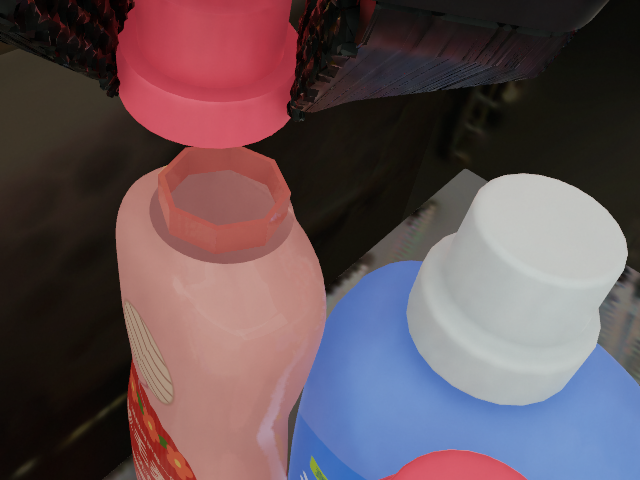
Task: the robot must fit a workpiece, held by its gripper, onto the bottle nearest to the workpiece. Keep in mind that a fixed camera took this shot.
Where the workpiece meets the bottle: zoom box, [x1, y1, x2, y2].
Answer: [50, 0, 390, 340]
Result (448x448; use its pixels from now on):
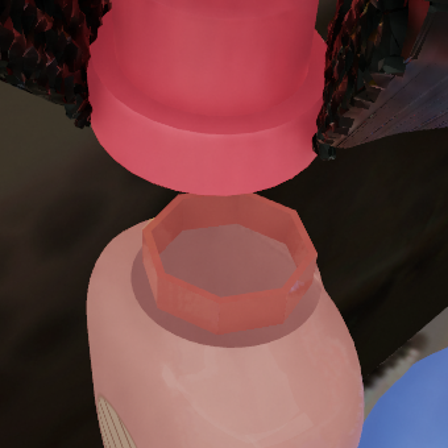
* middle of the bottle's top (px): (230, 241)
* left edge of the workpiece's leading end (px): (89, 97)
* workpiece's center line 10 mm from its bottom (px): (213, 56)
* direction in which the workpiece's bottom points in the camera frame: [-0.17, 0.59, 0.79]
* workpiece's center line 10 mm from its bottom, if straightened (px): (214, 52)
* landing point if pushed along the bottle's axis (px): (204, 237)
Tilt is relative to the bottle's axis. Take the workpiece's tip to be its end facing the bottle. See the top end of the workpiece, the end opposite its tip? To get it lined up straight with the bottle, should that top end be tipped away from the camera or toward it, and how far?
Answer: Away from the camera, 7 degrees.
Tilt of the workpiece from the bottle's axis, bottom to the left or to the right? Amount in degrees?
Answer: 0 deg
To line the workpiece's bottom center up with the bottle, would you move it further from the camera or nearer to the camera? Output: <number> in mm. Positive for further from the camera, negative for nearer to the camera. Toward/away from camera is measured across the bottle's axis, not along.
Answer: 0
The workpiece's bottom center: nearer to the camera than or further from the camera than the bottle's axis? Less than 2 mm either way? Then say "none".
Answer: none
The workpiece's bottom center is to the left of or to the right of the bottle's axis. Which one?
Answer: left
